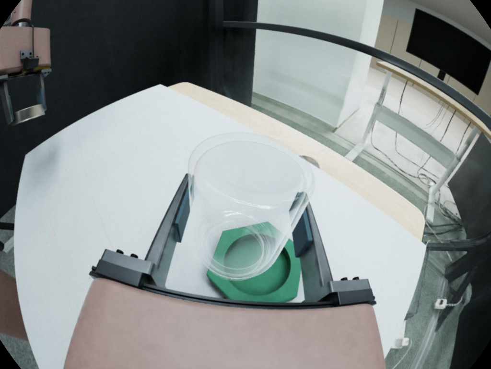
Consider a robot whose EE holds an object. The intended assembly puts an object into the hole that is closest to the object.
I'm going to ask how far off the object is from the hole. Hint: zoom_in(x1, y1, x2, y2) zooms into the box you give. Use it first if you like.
zoom_in(170, 110, 370, 310)
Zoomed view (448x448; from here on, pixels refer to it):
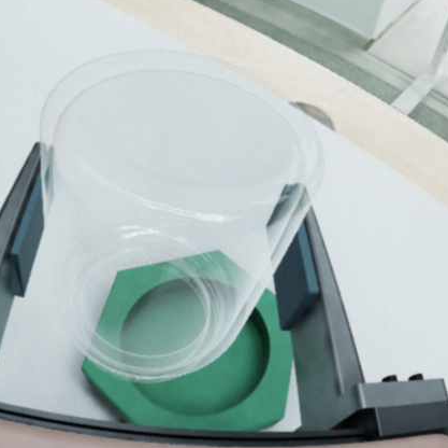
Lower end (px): (143, 316)
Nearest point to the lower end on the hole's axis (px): (197, 336)
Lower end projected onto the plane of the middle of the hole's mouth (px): (143, 323)
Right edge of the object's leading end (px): (214, 328)
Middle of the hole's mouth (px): (195, 342)
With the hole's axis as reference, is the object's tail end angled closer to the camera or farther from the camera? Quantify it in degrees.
Farther, 7.2 degrees
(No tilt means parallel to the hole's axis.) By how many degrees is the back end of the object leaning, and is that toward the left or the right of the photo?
6.3°, toward the right.
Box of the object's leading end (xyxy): [69, 259, 214, 383]
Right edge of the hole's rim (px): (270, 347)
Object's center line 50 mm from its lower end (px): (160, 242)
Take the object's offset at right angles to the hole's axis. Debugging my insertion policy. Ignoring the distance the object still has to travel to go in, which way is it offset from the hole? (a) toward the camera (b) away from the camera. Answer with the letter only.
b
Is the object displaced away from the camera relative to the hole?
Yes
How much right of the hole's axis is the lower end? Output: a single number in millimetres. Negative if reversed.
-23
